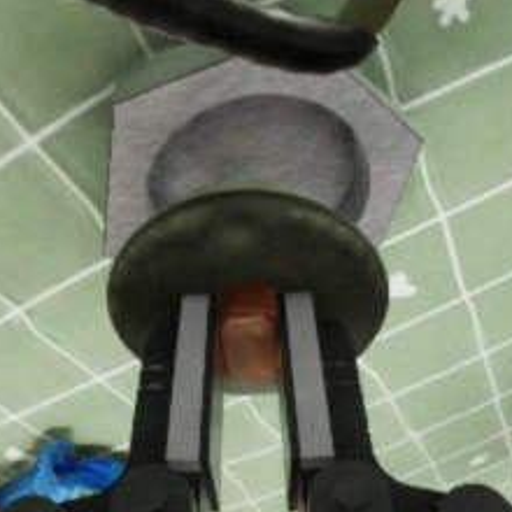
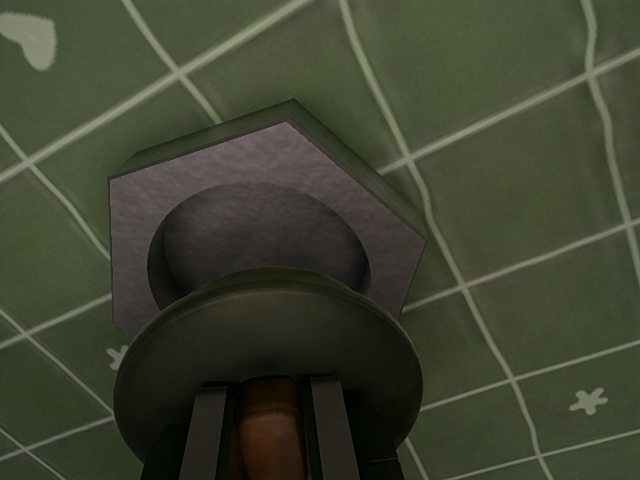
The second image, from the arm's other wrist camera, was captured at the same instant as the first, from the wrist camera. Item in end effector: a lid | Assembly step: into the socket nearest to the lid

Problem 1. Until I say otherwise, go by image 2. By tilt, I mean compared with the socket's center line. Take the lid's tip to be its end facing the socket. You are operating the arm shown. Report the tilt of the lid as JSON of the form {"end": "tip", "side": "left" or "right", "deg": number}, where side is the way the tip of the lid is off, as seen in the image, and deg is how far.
{"end": "tip", "side": "left", "deg": 7.2}
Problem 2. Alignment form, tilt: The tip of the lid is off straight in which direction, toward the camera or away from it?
The tip is off straight by 2.1° away from the camera.
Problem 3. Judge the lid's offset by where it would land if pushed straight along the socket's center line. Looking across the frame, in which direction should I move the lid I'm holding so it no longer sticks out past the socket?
To the left.
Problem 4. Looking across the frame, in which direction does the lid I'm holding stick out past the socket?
To the right.
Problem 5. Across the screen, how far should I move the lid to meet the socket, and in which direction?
6.9 mm to the left
